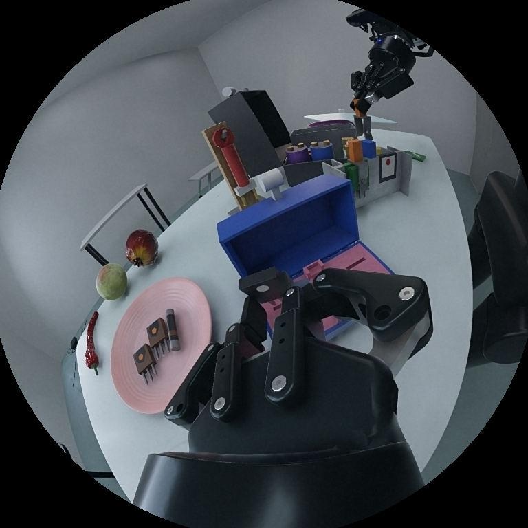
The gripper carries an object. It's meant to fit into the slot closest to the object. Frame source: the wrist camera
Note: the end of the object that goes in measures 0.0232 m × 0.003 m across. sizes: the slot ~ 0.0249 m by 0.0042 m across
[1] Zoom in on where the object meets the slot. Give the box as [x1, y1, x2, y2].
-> [220, 240, 320, 340]
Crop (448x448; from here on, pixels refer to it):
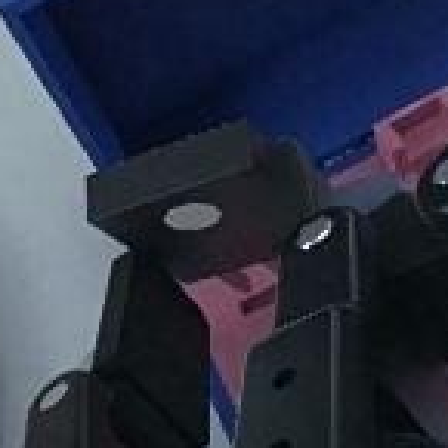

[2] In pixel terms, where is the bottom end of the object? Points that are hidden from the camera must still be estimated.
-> (293, 275)

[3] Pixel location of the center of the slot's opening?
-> (292, 283)

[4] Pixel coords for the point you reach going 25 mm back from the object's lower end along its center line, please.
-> (242, 234)

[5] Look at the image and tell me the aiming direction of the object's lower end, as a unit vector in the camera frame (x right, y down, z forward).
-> [0.47, 0.47, 0.75]

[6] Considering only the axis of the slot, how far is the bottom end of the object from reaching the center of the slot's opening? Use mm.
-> 5.4 mm

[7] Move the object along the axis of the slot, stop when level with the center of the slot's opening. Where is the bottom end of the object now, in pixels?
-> (298, 287)

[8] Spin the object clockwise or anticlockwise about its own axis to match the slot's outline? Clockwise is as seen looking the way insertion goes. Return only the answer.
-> anticlockwise

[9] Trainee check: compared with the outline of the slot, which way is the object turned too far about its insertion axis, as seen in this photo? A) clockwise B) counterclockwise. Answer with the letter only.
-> A

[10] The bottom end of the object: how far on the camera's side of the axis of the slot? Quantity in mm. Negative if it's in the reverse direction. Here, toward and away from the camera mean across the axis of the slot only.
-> 1.6

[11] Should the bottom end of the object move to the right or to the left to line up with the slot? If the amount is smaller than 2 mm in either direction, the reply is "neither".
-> neither

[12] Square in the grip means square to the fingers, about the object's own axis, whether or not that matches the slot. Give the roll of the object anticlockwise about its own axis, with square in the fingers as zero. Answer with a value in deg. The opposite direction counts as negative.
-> -16

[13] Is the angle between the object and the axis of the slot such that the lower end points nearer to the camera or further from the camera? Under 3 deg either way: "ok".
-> further
